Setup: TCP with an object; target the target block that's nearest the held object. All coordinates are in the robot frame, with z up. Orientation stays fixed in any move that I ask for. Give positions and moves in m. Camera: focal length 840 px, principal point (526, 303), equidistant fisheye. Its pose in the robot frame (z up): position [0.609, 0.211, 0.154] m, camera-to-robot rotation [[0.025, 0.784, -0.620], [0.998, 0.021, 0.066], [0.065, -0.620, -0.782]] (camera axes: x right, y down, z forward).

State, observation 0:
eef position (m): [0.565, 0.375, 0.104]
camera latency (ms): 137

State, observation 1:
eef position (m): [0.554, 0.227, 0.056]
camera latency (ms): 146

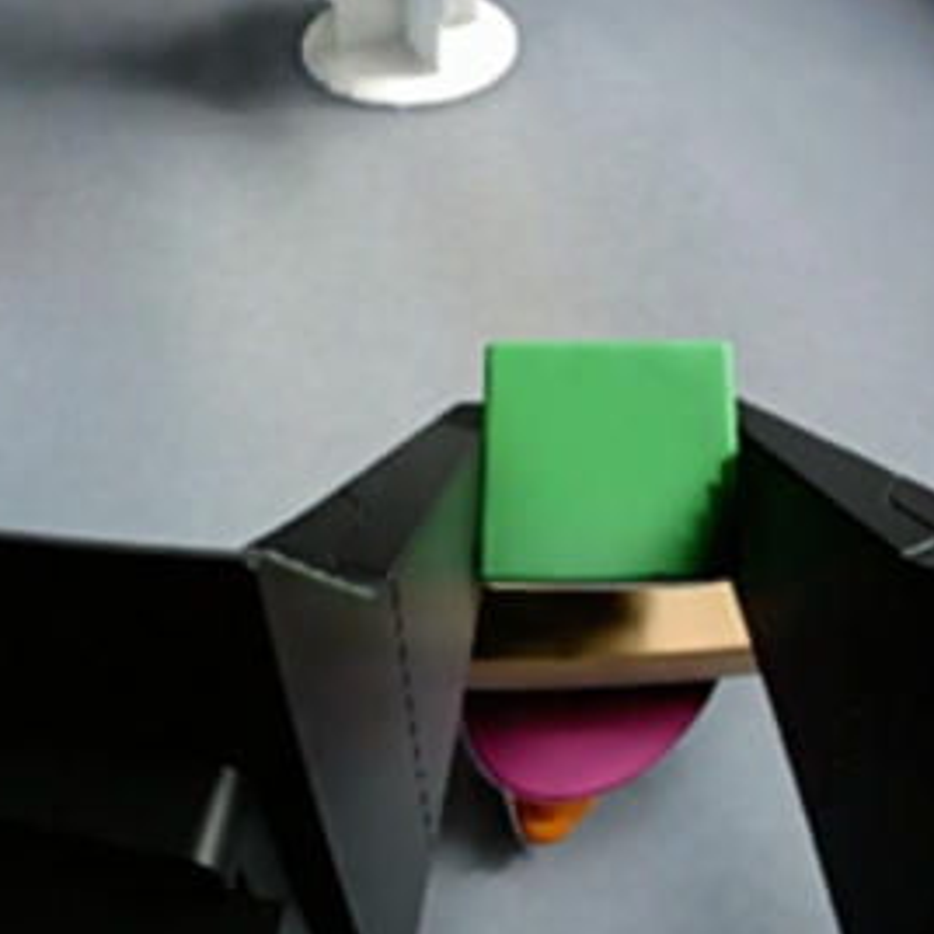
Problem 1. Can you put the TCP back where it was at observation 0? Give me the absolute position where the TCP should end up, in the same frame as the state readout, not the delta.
[0.565, 0.375, 0.104]
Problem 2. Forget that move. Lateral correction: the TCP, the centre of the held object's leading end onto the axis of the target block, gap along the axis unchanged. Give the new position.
[0.565, 0.235, 0.056]
